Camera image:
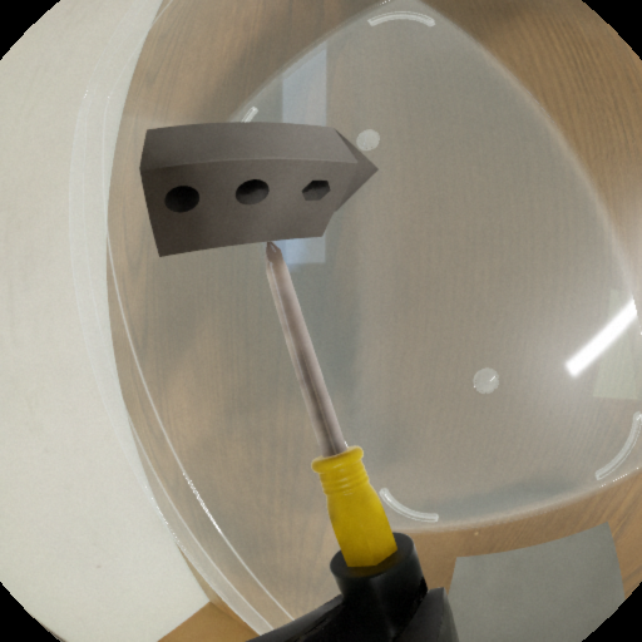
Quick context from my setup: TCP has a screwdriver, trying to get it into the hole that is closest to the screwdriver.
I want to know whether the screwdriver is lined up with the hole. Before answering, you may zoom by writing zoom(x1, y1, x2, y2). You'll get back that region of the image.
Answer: zoom(130, 120, 400, 390)
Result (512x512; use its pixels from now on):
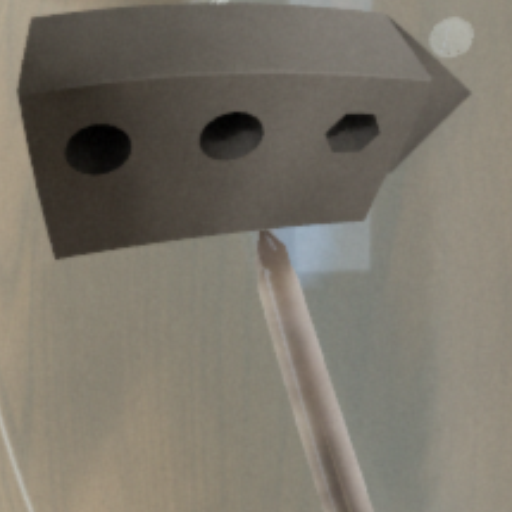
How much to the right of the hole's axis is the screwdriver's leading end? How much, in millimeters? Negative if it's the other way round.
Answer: 0.4
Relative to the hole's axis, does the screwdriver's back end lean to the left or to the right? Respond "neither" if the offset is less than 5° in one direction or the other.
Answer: neither
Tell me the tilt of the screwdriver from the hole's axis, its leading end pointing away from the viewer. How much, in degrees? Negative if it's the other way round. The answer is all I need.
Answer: -1
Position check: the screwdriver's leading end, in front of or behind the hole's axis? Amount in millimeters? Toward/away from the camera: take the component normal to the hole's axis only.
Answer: Behind, 1.5 mm
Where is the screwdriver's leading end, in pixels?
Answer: [262, 232]
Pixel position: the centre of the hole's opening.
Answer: [231, 137]
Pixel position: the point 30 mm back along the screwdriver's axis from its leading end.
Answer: [333, 463]
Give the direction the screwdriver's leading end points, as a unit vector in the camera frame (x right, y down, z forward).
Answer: [-0.31, -0.90, 0.31]
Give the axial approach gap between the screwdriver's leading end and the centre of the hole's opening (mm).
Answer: 16.7 mm
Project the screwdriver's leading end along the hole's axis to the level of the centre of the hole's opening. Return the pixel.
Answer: [236, 143]
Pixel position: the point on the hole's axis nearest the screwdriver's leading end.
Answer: [257, 225]
